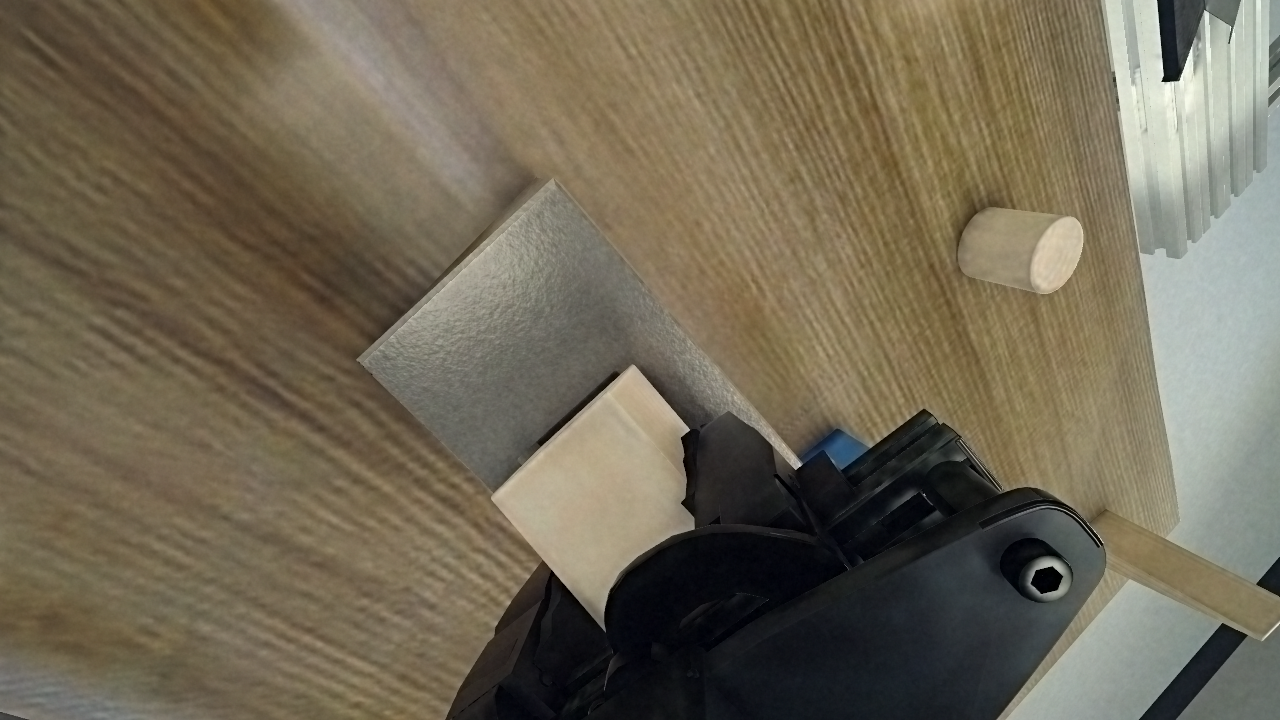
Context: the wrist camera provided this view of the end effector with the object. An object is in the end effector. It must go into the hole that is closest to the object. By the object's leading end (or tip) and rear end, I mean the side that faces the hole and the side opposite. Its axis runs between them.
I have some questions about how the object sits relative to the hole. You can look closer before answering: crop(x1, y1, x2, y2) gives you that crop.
crop(410, 190, 920, 700)
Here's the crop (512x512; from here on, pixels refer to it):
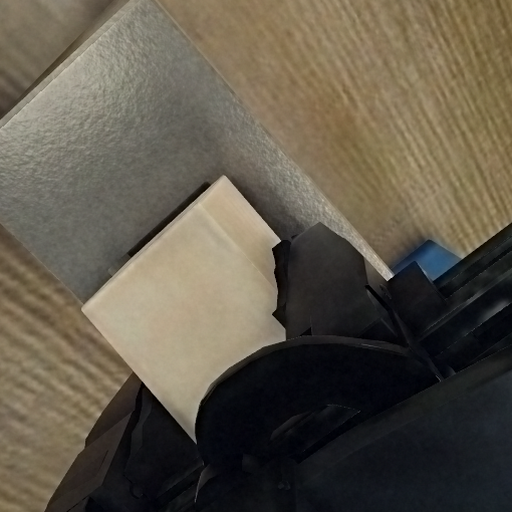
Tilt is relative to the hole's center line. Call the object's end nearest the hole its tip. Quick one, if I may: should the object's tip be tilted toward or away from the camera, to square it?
Toward
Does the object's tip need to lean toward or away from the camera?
It needs to lean toward the camera.
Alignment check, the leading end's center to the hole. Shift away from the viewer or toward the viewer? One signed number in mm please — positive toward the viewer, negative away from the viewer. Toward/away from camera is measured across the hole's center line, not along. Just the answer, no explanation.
-2.6
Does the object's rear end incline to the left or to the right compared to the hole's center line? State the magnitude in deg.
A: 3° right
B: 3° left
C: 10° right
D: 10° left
D
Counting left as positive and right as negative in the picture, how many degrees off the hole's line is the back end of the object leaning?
10°
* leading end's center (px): (265, 323)
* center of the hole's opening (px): (246, 321)
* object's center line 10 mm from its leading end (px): (261, 341)
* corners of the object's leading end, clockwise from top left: (127, 258), (224, 174), (410, 390), (304, 464)
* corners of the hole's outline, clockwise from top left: (104, 268), (206, 180), (380, 370), (282, 446)
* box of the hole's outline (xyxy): [104, 180, 380, 446]
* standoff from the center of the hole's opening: 7.2 mm
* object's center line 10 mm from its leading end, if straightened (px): (270, 346)
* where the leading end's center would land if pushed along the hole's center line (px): (262, 308)
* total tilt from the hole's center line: 13°
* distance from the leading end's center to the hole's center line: 4.8 mm
